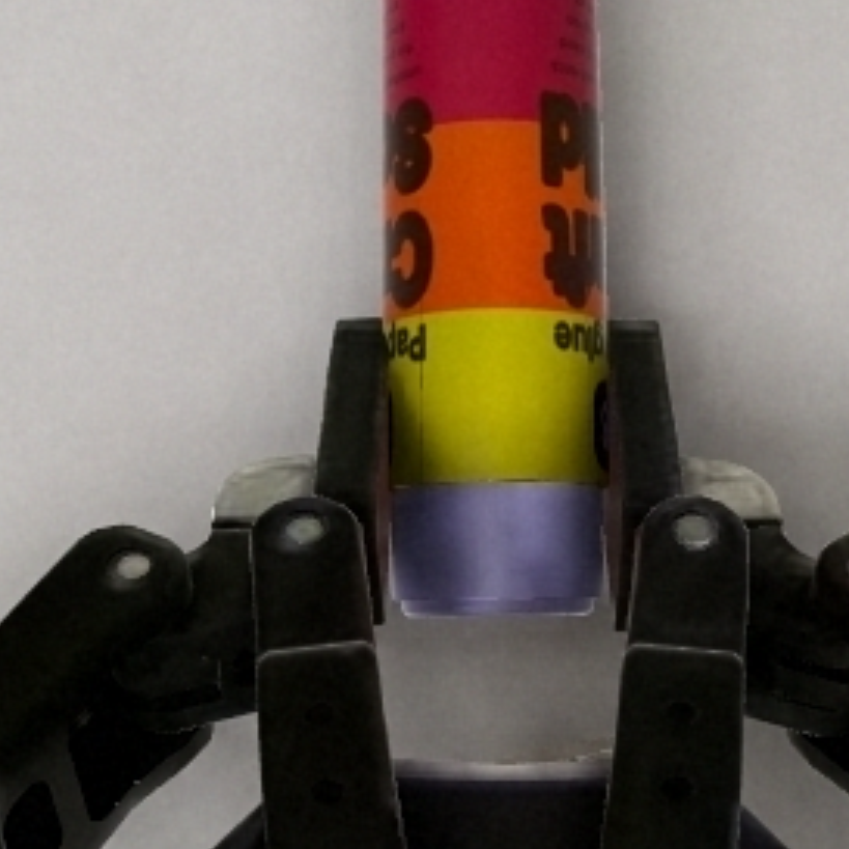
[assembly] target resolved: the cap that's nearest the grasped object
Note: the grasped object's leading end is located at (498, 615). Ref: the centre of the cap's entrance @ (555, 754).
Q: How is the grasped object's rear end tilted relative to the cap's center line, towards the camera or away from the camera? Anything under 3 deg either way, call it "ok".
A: ok

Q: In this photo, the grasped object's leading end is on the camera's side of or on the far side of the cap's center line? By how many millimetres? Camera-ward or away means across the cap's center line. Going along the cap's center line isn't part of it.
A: Unclear from this view: probably between 17 mm to the camera's side and 7 mm to the far side. I'd look again from closer, or from another side.

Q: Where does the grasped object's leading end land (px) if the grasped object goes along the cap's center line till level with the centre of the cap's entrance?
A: (529, 767)

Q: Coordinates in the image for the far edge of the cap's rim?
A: (553, 747)

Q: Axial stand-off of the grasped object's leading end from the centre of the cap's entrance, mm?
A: 20 mm

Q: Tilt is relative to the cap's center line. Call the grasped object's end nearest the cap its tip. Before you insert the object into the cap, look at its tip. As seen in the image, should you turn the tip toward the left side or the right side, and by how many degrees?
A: The right side, 11 degrees
